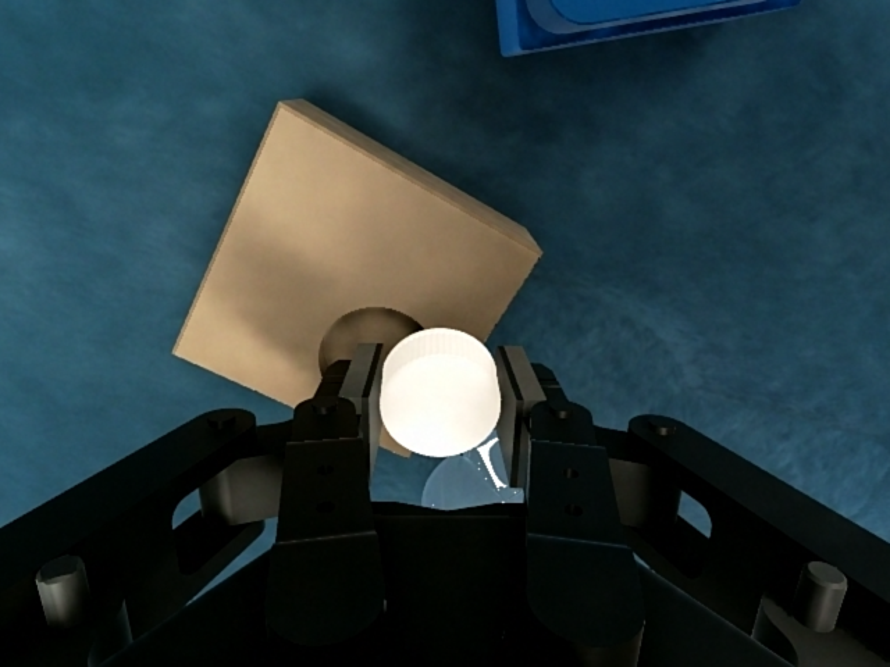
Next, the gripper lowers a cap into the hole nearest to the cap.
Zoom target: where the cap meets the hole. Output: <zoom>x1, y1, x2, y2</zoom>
<zoom>260, 250, 650, 640</zoom>
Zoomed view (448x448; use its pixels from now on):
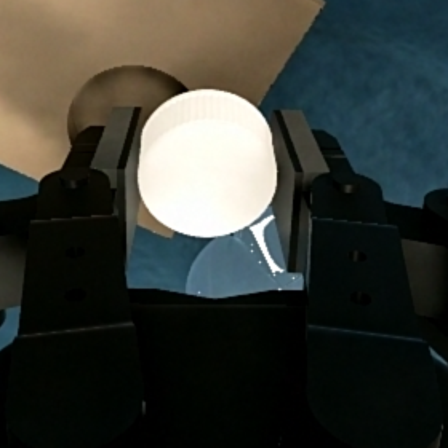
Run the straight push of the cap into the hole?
No. Swing the cap's tail end 2.1° closer to the camera, pivoting on its leading end. Shift the cap 17.6 mm left and 1.5 mm closer to the camera. Then slide it straight in.
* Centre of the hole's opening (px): [135, 128]
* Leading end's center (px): [206, 149]
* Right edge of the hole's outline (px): [202, 131]
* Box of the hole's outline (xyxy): [67, 65, 202, 185]
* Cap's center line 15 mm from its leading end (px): [207, 183]
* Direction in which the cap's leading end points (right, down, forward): [-0.03, -0.44, 0.90]
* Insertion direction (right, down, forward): [-0.03, -0.40, 0.92]
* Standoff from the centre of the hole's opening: 6.3 mm
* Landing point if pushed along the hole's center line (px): [205, 136]
